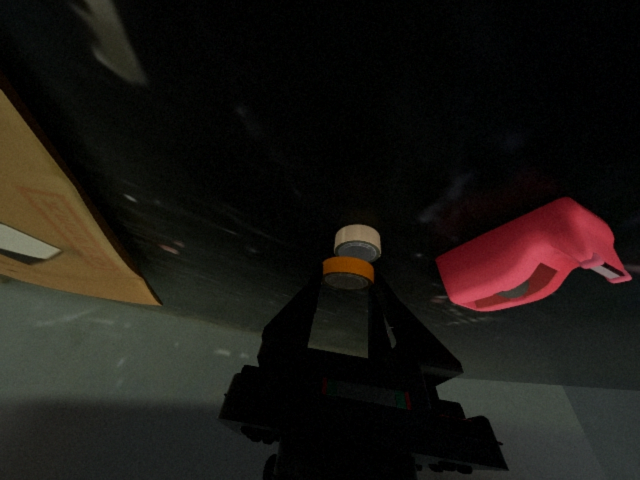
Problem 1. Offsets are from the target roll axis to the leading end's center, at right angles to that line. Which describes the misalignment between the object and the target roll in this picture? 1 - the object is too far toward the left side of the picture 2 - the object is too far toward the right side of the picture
1
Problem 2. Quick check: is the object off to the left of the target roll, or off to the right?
It's off to the left.
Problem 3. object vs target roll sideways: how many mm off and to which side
8 mm, left
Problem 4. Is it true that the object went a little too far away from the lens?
No
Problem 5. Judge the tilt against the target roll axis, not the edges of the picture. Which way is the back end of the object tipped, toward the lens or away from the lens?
Away from the lens
